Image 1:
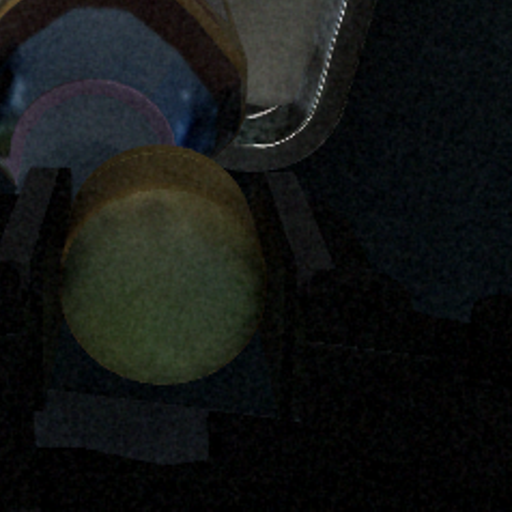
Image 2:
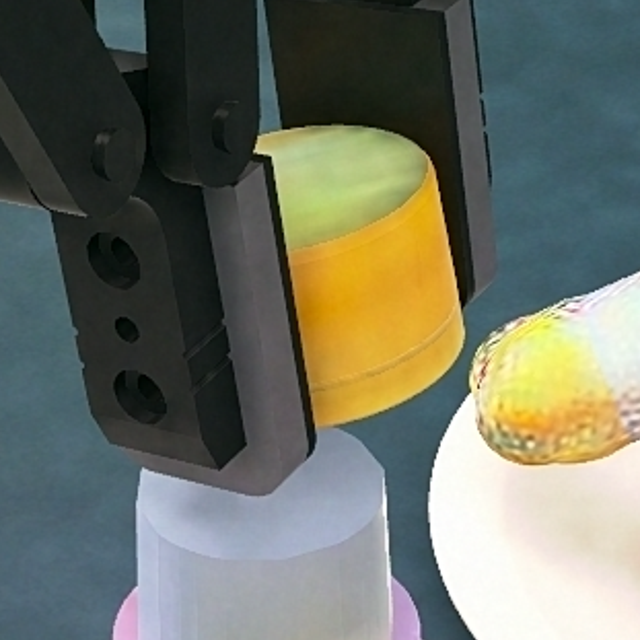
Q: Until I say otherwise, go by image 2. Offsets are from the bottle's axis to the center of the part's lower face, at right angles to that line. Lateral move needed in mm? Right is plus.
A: -6.9 mm
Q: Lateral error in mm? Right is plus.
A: 6.9 mm
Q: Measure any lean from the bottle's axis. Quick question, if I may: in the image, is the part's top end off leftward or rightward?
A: It is off 8° leftward.
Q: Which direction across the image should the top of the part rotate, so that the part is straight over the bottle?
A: Right
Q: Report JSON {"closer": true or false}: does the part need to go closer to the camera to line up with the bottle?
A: {"closer": true}
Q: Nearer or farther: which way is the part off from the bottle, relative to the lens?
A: Farther
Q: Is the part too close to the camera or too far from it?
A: Too far
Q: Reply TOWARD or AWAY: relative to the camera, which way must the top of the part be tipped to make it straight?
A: TOWARD
